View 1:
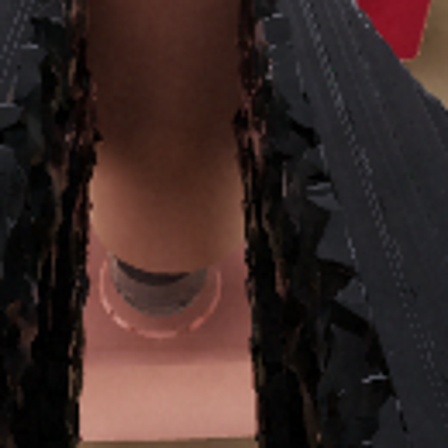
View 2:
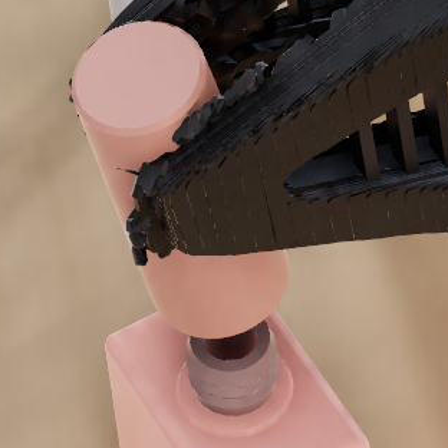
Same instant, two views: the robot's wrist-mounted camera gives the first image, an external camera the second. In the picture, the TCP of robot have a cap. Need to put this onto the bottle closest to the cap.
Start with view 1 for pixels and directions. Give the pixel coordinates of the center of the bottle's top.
x=156, y=247
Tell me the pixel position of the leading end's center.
x=171, y=208
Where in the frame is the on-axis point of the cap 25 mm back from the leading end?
x=165, y=44
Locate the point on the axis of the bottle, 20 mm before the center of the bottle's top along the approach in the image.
x=149, y=163
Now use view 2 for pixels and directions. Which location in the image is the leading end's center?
x=219, y=276
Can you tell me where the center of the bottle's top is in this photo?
x=230, y=337
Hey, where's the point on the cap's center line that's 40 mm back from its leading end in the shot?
x=145, y=94
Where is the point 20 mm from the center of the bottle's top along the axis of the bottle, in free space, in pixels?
x=221, y=242
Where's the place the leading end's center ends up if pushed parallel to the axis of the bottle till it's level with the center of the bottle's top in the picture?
x=224, y=325
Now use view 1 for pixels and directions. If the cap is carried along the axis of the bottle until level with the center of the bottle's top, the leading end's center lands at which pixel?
x=174, y=248
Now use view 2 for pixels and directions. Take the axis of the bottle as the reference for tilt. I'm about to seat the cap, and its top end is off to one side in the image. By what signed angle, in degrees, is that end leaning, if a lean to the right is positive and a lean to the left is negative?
-9°
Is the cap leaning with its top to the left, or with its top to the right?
Top to the left
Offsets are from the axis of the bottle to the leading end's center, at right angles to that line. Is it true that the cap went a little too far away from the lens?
Yes
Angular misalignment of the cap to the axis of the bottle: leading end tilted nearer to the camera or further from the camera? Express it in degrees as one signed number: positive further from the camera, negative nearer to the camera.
+4
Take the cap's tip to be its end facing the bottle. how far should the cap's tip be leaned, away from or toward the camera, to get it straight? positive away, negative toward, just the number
-4°
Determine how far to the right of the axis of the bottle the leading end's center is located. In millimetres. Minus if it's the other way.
-0.6
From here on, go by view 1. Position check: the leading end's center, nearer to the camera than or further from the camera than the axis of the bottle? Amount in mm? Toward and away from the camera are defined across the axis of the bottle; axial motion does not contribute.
nearer, 0.3 mm
